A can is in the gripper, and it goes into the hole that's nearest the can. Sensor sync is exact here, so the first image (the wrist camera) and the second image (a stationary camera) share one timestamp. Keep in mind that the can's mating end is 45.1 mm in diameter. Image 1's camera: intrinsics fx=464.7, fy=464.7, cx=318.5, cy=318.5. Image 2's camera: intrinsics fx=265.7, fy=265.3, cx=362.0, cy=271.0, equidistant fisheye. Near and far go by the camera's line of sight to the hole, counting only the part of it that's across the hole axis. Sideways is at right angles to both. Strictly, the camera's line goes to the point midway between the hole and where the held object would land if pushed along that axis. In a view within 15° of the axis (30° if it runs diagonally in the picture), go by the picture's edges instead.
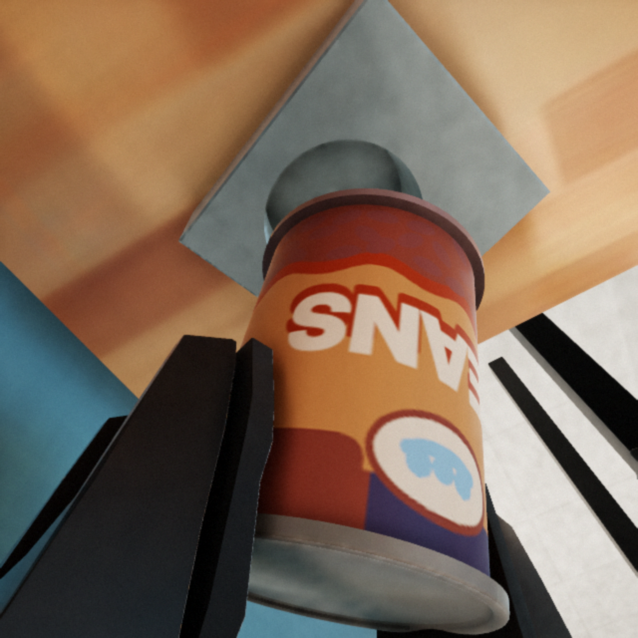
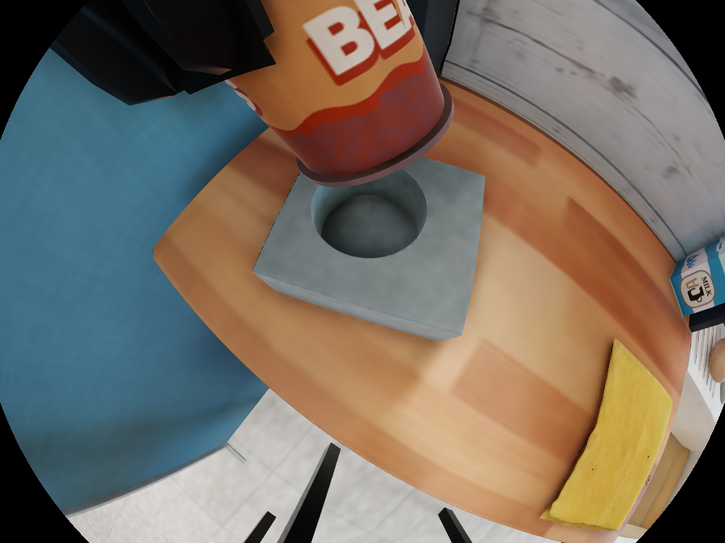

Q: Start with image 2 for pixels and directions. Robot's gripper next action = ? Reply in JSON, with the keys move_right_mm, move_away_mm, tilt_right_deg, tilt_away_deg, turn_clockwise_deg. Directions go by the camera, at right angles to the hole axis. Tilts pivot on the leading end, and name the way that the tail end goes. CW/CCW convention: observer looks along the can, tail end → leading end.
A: {"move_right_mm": -0.1, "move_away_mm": -0.5, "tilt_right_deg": 25, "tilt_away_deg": -5, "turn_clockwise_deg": 0}
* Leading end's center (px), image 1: (369, 282)
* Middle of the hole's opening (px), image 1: (344, 224)
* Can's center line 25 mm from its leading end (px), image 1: (354, 382)
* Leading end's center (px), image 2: (370, 123)
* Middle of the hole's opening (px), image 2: (369, 203)
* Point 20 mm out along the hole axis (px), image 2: (369, 171)
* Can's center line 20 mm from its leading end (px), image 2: (333, 63)
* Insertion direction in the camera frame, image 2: [0.02, 0.32, 0.95]
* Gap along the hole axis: 40.2 mm
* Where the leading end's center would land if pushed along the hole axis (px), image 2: (369, 202)
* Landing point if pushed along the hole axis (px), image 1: (343, 223)

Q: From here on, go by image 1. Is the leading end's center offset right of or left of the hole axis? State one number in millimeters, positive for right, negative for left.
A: -0.2
